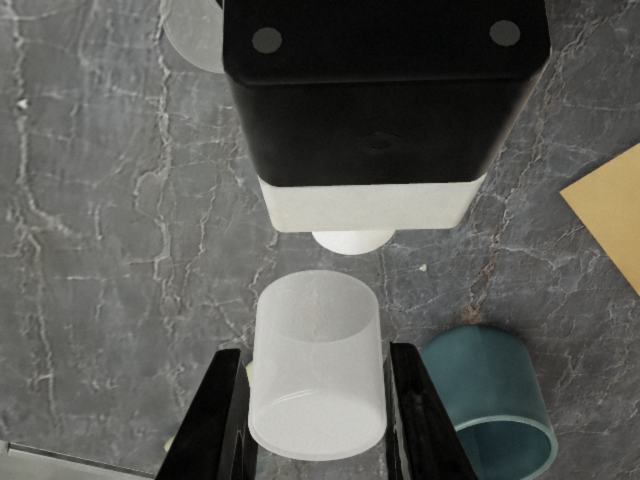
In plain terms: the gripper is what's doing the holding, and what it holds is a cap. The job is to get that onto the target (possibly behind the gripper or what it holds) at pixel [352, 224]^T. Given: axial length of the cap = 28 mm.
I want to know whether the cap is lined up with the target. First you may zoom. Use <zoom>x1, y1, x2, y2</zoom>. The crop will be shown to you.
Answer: <zoom>190, 150, 520, 480</zoom>
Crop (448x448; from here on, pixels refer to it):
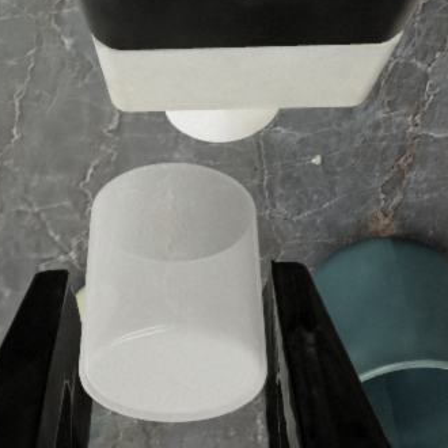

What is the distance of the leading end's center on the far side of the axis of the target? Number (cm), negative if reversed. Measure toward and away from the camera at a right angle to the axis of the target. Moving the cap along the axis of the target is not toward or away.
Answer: -0.06

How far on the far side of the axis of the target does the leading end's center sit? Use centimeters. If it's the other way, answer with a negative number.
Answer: -0.06

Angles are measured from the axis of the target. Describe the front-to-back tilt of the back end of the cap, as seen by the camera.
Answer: Leaning away from the camera

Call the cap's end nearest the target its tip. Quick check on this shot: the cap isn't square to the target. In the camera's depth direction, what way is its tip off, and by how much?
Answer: Toward the camera, 8°

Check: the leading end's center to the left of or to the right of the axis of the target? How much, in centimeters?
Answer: Left, 0.83 cm
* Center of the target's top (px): (220, 100)
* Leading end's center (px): (173, 216)
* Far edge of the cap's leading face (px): (176, 263)
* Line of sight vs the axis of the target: 37°
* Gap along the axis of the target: 3.02 cm
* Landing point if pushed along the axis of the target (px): (174, 99)
